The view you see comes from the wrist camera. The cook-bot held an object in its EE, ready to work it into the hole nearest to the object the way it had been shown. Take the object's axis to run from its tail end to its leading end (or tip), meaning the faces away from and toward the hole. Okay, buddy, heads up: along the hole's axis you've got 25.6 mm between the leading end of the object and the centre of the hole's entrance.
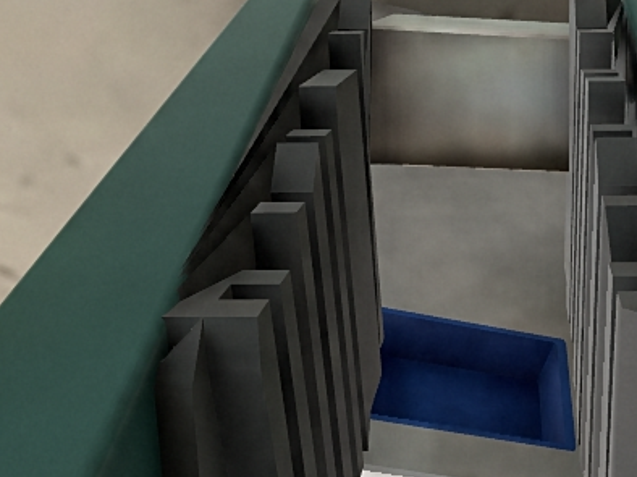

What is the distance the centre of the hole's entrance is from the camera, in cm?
10.4 cm
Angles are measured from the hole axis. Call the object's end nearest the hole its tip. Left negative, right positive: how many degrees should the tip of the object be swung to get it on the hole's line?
-19°
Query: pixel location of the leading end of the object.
(480, 155)
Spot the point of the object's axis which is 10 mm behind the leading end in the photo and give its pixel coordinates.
(481, 26)
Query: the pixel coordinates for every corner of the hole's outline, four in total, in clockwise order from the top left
(361, 308), (556, 342), (565, 444), (352, 410)
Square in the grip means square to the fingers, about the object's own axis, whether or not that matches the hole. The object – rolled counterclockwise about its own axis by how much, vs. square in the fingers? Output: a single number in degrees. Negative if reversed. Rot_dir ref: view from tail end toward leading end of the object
-8
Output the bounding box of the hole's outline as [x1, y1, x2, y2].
[352, 308, 565, 444]
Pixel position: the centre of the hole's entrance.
(460, 374)
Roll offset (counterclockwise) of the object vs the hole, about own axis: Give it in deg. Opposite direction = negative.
-13
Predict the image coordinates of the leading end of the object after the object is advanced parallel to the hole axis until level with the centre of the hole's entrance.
(408, 364)
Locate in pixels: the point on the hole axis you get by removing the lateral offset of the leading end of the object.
(542, 168)
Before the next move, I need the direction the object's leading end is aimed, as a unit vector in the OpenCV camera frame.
[-0.01, 0.96, 0.27]
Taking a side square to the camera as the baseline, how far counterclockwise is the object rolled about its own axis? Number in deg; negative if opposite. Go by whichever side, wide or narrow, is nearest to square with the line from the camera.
-8
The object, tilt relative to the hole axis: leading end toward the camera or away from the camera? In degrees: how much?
Toward, 23 degrees
